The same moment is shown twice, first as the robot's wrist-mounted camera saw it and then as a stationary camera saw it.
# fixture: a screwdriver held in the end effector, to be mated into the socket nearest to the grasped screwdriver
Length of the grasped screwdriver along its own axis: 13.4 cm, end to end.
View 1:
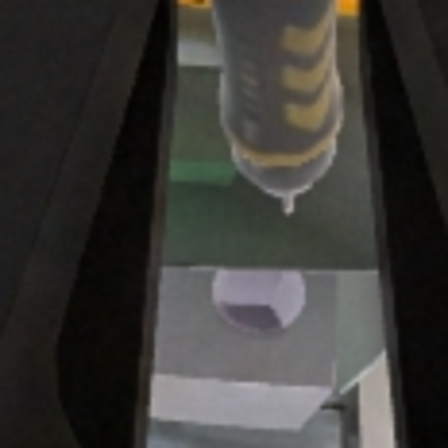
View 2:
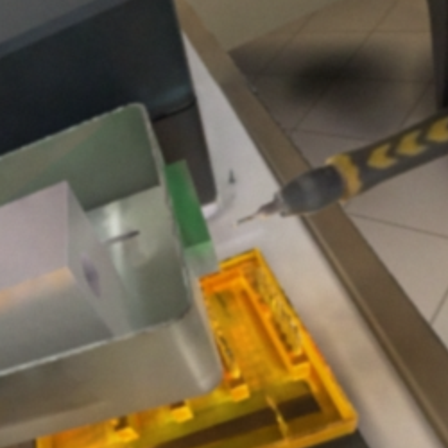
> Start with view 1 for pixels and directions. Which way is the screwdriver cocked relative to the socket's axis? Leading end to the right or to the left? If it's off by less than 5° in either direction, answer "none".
right

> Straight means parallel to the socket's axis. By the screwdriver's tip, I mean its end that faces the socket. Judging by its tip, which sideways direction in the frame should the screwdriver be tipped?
Left
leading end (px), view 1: [287, 209]
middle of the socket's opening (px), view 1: [259, 291]
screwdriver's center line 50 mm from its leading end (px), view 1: [279, 62]
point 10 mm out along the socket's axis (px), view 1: [264, 277]
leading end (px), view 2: [231, 225]
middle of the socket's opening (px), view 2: [91, 275]
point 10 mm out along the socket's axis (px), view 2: [118, 266]
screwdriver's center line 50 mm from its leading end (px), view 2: [375, 164]
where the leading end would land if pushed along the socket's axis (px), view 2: [92, 275]
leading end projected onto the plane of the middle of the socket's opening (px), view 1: [257, 289]
